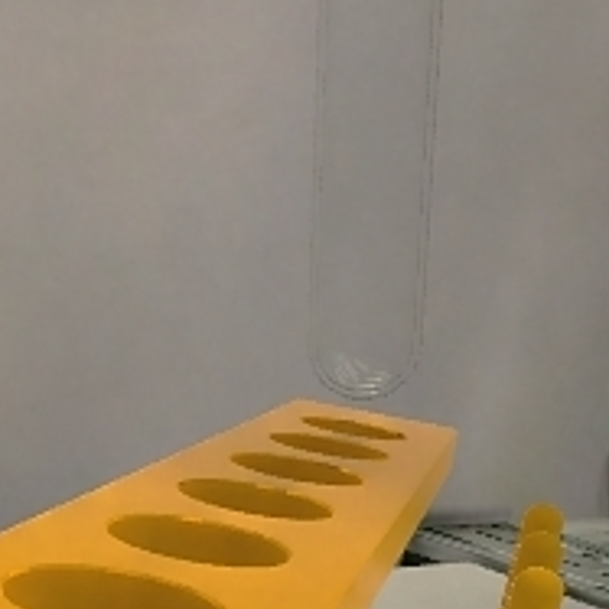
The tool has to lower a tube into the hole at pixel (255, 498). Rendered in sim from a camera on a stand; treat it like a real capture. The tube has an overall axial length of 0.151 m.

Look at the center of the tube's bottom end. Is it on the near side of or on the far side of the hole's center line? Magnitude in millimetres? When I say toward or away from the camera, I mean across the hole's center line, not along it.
Unclear from this view: probably between 13.0 mm to the near side and 2.0 mm to the near side. A closer look or another angle would help.

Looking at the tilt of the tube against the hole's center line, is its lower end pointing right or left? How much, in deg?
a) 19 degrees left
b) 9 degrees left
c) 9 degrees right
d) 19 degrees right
c

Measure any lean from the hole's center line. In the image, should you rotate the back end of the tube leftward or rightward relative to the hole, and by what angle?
Rightward, 9°

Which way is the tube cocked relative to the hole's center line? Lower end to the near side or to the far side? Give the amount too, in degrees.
2 degrees to the far side

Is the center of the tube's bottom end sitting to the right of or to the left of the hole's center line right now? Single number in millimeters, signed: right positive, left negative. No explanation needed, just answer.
+11.6

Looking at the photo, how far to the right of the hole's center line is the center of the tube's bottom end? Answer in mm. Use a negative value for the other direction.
+11.6

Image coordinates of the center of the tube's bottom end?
(361, 399)

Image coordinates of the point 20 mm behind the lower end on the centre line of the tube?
(368, 244)

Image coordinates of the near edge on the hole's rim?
(250, 513)

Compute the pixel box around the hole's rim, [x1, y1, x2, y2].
[179, 479, 333, 519]

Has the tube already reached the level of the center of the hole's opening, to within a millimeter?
no

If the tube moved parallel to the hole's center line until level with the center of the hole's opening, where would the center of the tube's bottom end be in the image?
(336, 519)

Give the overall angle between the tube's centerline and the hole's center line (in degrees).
9
